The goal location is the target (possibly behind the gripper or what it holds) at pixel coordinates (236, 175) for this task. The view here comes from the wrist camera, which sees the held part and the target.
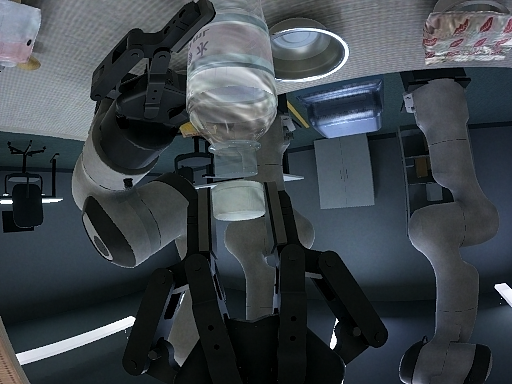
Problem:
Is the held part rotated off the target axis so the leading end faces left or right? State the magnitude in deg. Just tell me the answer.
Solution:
0°
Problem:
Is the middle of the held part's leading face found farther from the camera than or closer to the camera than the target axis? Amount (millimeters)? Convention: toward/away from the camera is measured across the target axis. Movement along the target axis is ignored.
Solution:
Can't tell exactly from this view: probably between 10.0 mm closer and 11.0 mm farther. A closer look or another angle would help.
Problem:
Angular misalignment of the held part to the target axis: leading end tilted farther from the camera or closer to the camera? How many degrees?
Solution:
Farther, 14°
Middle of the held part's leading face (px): [237, 189]
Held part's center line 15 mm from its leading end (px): [239, 214]
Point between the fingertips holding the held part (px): [238, 201]
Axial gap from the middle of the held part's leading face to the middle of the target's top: 7.9 mm
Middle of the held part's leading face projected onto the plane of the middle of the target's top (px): [236, 175]
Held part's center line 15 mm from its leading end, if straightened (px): [239, 214]
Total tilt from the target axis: 14°
